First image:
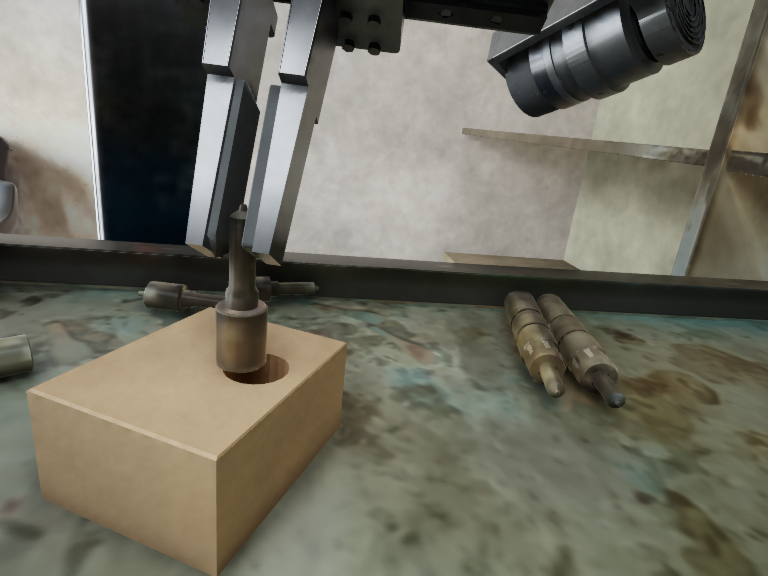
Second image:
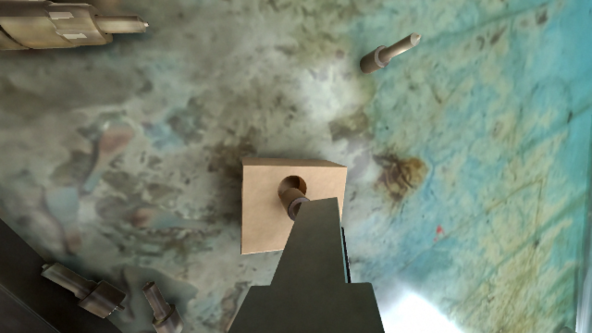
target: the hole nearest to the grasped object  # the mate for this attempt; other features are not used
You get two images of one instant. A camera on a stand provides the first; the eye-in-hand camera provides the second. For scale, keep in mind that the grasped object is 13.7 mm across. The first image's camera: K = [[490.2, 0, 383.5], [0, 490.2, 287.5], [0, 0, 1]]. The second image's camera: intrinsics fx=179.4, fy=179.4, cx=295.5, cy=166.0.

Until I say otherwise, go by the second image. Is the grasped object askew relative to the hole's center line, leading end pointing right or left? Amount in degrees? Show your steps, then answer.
Leading end at (291, 198)
10 mm back along its center line: (296, 204)
If it were straight, that would be at (296, 204)
The difference has a component of 0.2 px right
At about 1.74 px/mm, that's 0.2 / 1.74 = 0.1 mm
Its tail end leans asin(0.1 / 10) = 1° that way, so its leading end points left
=> 1 degree left
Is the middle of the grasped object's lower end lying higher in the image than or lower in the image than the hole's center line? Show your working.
Leading end at (291, 198), hole at (292, 189)
Gap along the axis ≈ 0.3 mm
Pushed straight in, it lands at (291, 198)
Its miss has a component of 8.4 px down in the image
Scale that way ≈ 1.57 px/mm
Offset = 8.4 / 1.57 = 5.4 mm
=> lower
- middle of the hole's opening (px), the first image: (256, 367)
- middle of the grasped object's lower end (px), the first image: (241, 361)
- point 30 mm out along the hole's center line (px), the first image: (259, 265)
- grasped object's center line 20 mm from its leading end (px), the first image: (242, 296)
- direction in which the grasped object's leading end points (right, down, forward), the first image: [-0.11, 0.94, 0.33]
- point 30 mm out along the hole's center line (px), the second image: (310, 210)
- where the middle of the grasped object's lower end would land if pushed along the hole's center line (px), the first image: (241, 362)
